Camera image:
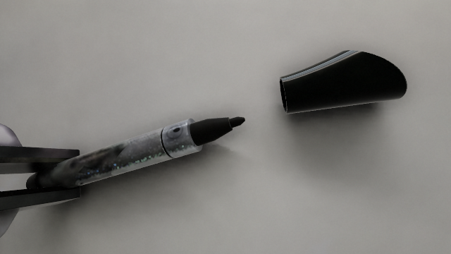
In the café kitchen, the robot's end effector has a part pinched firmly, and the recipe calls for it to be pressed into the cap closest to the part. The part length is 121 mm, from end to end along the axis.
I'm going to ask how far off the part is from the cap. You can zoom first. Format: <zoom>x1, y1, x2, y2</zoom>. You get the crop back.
<zoom>140, 20, 310, 190</zoom>
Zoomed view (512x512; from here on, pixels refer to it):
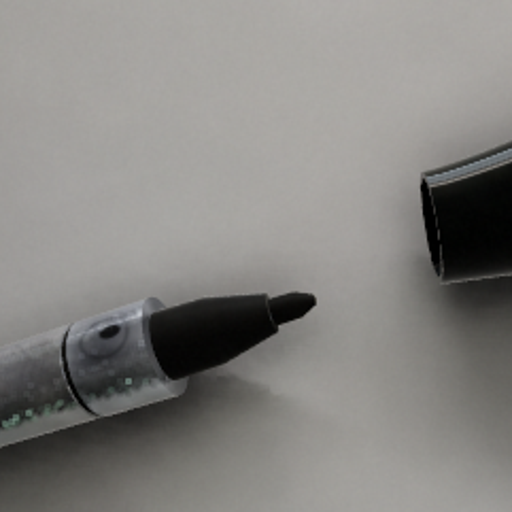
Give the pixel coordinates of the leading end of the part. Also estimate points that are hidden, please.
[316, 298]
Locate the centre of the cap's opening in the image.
[431, 228]
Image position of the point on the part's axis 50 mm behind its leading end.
[19, 391]
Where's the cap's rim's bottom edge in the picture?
[439, 277]
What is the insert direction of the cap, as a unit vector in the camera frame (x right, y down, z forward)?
[0.96, -0.17, -0.22]
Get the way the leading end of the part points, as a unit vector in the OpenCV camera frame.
[0.94, -0.29, -0.19]
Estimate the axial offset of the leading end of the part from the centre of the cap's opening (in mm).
17.2 mm
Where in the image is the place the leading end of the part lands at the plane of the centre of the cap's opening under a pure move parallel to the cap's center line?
[440, 275]
